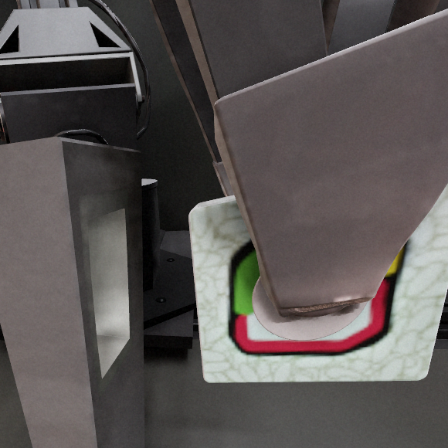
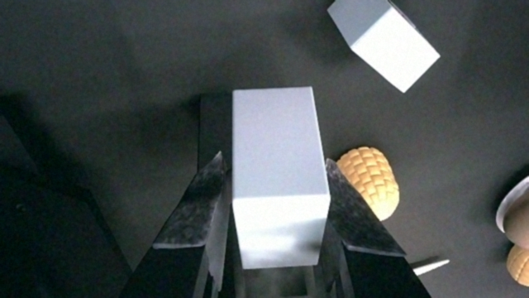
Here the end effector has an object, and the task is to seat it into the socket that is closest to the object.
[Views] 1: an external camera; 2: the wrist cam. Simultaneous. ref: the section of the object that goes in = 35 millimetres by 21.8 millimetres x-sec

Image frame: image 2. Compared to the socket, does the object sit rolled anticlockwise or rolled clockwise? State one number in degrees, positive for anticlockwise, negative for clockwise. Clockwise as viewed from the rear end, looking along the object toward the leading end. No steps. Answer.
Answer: -3
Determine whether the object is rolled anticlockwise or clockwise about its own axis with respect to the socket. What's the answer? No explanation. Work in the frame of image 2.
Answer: Clockwise
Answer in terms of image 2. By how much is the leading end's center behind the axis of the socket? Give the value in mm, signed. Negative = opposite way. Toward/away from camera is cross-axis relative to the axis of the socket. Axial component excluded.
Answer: -1.7
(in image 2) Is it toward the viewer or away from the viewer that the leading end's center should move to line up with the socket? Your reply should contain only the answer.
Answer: Away
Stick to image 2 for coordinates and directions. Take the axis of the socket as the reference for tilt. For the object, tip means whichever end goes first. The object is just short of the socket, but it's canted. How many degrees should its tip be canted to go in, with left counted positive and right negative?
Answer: +3°
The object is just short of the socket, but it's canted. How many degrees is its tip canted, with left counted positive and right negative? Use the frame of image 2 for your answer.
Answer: -3°
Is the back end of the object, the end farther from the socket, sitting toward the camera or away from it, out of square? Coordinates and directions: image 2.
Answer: Toward the camera
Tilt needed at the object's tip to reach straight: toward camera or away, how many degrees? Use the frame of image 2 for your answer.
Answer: Toward, 10°
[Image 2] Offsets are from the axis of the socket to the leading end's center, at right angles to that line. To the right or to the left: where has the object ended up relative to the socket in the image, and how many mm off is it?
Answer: To the left, 0.8 mm
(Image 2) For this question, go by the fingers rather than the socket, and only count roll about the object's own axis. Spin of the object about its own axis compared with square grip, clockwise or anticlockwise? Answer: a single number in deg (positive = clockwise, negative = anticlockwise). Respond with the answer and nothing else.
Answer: -3
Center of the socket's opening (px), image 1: [113, 293]
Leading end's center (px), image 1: [198, 290]
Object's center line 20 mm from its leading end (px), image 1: [304, 278]
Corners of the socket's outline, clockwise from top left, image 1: [85, 220], [125, 207], [130, 337], [100, 380]
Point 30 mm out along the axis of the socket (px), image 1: [247, 302]
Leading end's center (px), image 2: [276, 213]
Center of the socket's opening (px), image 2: [275, 247]
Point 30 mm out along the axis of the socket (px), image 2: [281, 187]
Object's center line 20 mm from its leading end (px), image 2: [276, 176]
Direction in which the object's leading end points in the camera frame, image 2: [0.02, 0.62, 0.79]
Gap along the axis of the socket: 19.8 mm
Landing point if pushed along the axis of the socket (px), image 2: [272, 251]
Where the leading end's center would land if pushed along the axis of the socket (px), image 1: [114, 286]
